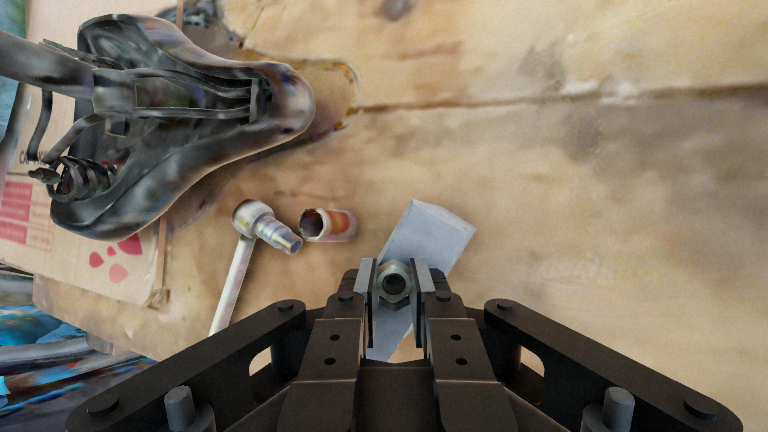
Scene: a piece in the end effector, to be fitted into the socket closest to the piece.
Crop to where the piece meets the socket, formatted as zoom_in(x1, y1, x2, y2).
zoom_in(310, 180, 450, 320)
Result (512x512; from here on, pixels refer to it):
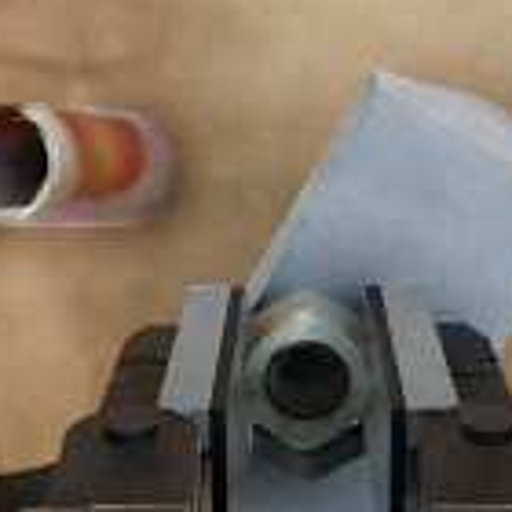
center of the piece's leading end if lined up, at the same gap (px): (310, 432)
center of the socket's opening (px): (310, 418)
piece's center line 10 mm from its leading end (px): (306, 380)
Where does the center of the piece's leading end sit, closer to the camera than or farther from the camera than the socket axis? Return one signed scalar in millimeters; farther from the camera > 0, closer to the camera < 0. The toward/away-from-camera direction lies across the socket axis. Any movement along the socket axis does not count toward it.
-11
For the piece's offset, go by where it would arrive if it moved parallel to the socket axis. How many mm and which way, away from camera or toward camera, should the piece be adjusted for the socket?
11 mm away from the camera.
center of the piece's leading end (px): (305, 352)
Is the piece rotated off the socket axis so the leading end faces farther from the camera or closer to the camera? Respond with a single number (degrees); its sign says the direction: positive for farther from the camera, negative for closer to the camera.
3
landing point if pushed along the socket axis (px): (305, 340)
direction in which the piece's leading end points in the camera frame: [0.02, -0.16, 0.99]
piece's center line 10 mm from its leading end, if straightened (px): (306, 385)
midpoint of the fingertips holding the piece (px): (307, 383)
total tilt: 3°
